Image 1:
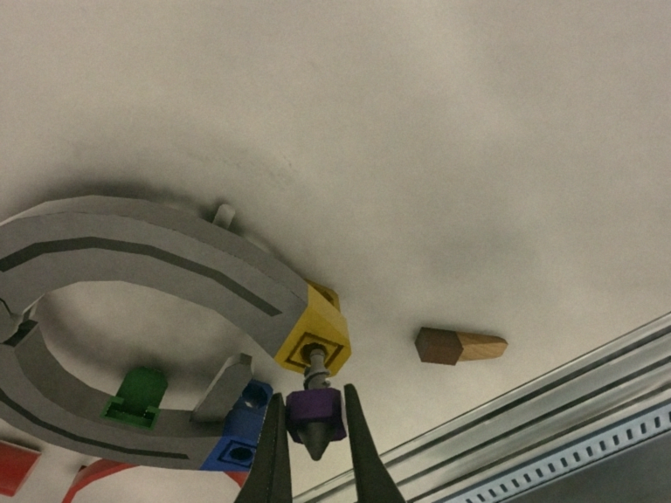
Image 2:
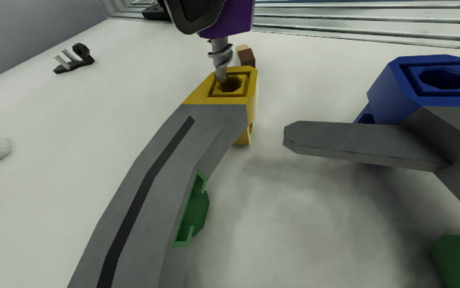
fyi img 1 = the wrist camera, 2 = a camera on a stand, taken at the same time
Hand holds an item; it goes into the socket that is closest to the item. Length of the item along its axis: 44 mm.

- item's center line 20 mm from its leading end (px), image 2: [219, 34]
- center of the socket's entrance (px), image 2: [229, 83]
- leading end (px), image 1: [317, 351]
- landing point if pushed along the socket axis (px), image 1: [317, 348]
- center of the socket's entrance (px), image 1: [313, 354]
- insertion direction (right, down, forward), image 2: [0.18, 0.53, 0.83]
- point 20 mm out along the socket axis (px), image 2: [220, 41]
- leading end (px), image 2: [221, 80]
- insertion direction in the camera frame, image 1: [-0.08, -0.49, 0.87]
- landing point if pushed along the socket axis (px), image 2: [222, 84]
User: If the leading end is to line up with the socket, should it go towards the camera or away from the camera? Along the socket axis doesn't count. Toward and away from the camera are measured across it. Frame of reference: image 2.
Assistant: towards
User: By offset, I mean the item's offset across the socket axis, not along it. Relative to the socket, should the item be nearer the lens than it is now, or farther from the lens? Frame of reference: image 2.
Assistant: Nearer
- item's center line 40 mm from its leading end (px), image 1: [316, 448]
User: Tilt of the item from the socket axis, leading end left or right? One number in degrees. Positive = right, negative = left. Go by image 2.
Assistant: -11
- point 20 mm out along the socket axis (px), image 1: [314, 390]
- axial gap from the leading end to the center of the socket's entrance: 2 mm
